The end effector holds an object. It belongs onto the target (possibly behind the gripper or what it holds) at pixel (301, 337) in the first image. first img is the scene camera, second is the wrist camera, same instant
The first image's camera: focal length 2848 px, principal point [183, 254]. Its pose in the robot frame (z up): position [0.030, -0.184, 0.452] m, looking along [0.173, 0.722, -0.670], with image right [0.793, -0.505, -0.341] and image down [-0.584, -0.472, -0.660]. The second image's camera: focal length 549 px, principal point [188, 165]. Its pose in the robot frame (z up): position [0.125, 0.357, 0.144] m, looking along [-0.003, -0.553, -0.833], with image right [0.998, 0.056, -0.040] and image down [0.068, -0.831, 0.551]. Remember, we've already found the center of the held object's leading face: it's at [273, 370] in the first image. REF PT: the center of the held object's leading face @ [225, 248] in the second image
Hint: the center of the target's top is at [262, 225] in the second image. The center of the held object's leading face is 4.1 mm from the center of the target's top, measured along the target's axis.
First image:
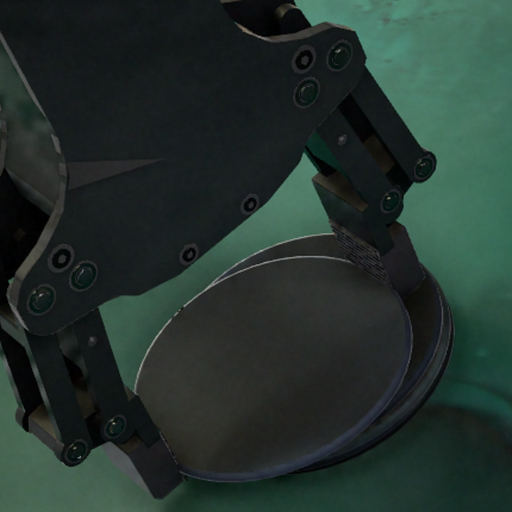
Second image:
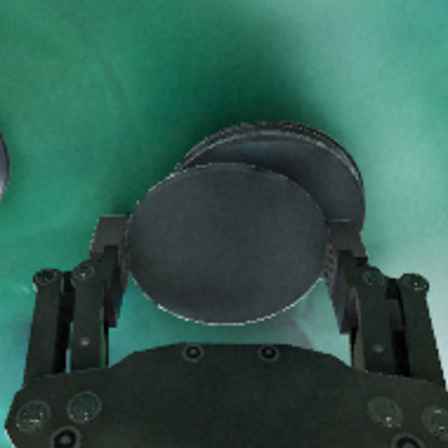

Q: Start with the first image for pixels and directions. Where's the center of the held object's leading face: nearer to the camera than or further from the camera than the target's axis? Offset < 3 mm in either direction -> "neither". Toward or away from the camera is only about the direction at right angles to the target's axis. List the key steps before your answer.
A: The first image: leading end at [273, 370], target at [301, 337]
The second image: leading end at [225, 248], target at [262, 225]
Let g be the gap along the axis, d the offset away from the first image's camera, and s the offset to the right in the first image
s ≈ -8.7 mm
In the first image it looks -3.8 mm out along the axis: 0.71 g + 0.7 d + 0.01 s = -3.8
In the second image it looks 6.1 mm out along the axis: 0.64 g - 0.68 d + 0.35 s = 6.1
Solving: g = 4.2 mm, d = -9.5 mm
=> Nearer

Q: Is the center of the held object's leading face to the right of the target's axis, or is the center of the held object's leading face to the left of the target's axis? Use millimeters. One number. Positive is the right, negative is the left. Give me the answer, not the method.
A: -8.7

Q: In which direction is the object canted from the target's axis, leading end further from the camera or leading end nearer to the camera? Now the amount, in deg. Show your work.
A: Leading end at [273, 370]
10 mm back along its center line: [257, 340]
If it were straight, that would be at [258, 341]
The difference has a component of 0.8 px further from the camera
At about 3.25 px/mm, that's 0.8 / 3.25 = 0.2 mm
Its back end leans asin(0.2 / 10) = 1° that way, so its leading end points nearer to the camera
=> Nearer, 1°
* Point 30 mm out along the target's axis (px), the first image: [257, 247]
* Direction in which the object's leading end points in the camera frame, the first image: [0.35, 0.67, 0.65]
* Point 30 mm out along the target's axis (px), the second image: [270, 297]
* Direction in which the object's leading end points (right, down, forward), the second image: [0.03, -0.53, 0.85]
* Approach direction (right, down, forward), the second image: [0.04, -0.55, 0.83]
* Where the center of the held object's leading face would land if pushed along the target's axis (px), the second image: [225, 239]
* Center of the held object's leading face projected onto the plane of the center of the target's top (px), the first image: [279, 382]
